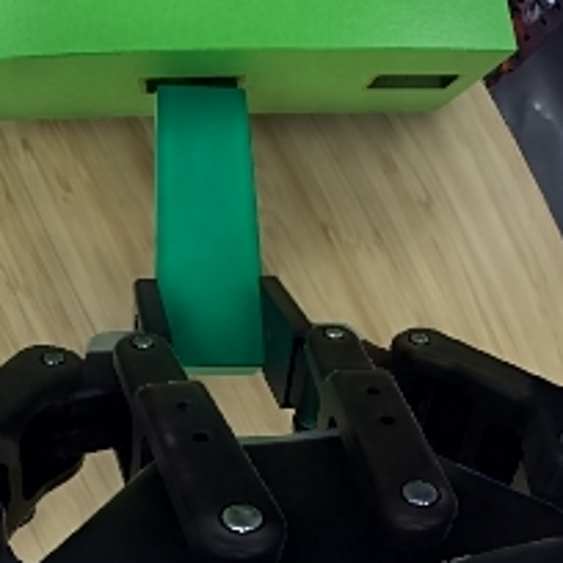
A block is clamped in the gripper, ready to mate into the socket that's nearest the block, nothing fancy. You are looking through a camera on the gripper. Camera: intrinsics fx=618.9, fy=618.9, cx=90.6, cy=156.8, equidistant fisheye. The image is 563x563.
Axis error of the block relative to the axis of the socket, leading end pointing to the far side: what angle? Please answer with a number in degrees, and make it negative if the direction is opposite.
20
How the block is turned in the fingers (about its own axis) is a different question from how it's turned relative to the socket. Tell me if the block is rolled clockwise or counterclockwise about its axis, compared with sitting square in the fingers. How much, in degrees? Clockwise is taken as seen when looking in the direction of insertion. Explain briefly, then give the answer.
Across its leading end, its midline runs from [155, 96] to [242, 99]
Square in the fingers, that would run from [155, 95] to [242, 100]
So it's rolled about 2° counterclockwise
Answer: 2° counterclockwise
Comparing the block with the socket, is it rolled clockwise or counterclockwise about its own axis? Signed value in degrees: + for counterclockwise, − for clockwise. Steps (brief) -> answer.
Across its leading end, its midline runs from [155, 96] to [242, 99]
Matched to the socket, that would run from [155, 99] to [243, 96]
So it's rolled about 6° clockwise
Answer: -6
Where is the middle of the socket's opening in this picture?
[191, 84]
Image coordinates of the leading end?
[199, 97]
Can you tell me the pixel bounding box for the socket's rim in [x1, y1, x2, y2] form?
[143, 76, 239, 93]
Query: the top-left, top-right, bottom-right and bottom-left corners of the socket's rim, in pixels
[143, 78], [239, 76], [236, 90], [146, 93]
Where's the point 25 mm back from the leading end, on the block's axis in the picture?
[202, 161]
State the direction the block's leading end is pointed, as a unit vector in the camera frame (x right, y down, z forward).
[0.05, -0.85, 0.52]
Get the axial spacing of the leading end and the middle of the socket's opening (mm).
4.4
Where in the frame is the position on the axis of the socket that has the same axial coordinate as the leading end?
[192, 97]
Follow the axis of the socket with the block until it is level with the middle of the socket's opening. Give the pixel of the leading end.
[198, 85]
